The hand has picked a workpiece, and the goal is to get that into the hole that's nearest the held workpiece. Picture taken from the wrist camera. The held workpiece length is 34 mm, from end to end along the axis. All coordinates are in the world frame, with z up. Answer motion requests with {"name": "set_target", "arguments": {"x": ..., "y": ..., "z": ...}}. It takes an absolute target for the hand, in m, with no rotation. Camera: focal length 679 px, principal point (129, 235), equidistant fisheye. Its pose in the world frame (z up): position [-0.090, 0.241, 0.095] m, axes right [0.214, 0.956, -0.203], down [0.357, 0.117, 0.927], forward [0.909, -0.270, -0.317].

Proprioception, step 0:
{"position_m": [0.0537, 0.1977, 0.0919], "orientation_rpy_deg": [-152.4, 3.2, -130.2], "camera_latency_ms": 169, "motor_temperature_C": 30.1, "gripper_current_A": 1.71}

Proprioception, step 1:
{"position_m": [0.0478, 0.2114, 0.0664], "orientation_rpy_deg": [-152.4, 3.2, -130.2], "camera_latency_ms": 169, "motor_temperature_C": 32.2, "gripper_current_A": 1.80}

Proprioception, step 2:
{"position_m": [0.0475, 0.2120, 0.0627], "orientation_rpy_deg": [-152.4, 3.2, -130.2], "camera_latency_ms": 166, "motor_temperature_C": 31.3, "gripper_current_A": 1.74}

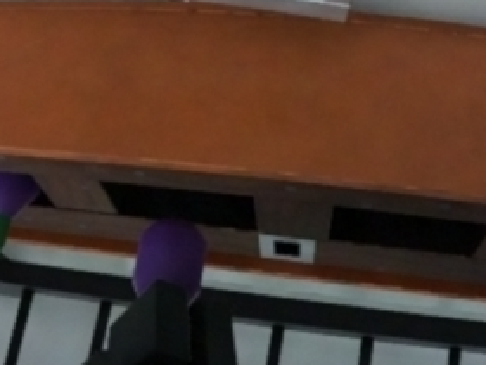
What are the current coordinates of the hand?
[0.0475, 0.2120, 0.0627]
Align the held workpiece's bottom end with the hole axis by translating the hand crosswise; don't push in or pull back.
{"name": "set_target", "arguments": {"x": 0.0504, "y": 0.2109, "z": 0.0627}}
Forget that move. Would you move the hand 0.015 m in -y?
{"name": "set_target", "arguments": {"x": 0.0475, "y": 0.1970, "z": 0.0627}}
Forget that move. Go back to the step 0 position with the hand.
{"name": "set_target", "arguments": {"x": 0.0537, "y": 0.1977, "z": 0.0919}}
